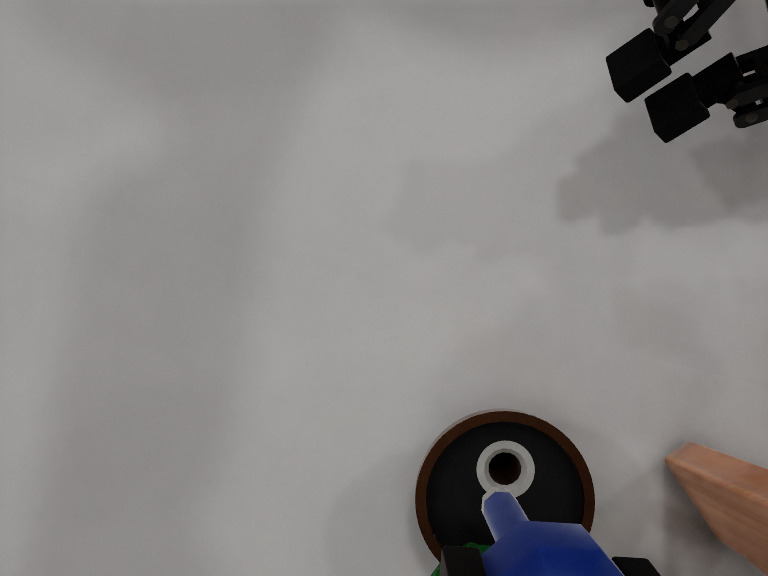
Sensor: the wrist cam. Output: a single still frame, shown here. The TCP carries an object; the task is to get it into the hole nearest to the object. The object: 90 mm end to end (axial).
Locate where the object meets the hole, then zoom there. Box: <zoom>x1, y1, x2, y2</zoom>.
<zoom>440, 420, 570, 550</zoom>
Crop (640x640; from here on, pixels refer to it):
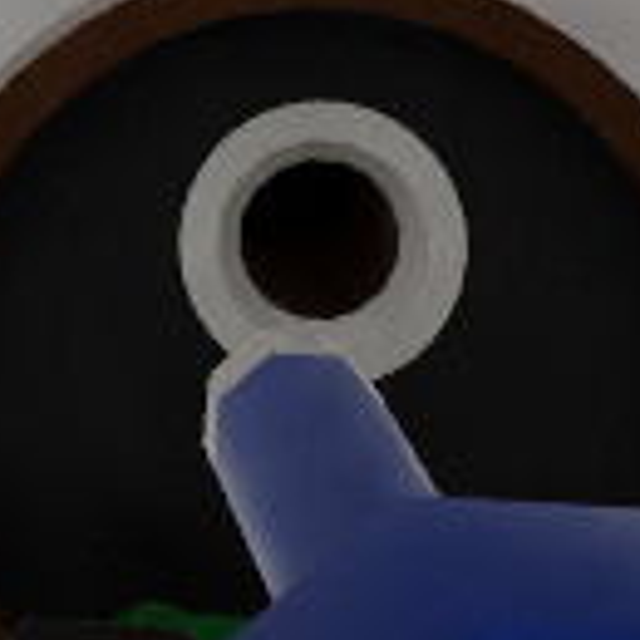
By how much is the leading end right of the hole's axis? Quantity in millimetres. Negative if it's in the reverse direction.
-9.8
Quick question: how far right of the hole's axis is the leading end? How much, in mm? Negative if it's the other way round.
-9.8
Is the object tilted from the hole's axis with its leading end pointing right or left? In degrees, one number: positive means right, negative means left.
-4
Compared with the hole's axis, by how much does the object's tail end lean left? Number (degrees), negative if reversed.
-4
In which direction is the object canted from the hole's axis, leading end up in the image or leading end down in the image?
Up
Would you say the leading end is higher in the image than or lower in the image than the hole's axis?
Higher
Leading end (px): [281, 401]
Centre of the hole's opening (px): [322, 245]
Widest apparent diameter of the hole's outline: 199 px
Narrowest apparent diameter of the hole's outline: 194 px
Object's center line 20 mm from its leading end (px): [339, 511]
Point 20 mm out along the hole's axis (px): [351, 292]
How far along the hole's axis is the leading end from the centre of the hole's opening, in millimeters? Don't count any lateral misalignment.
Hard to tell when looking along the axis: roughly 43 to 78 mm. A side view would help.
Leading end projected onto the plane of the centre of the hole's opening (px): [194, 213]
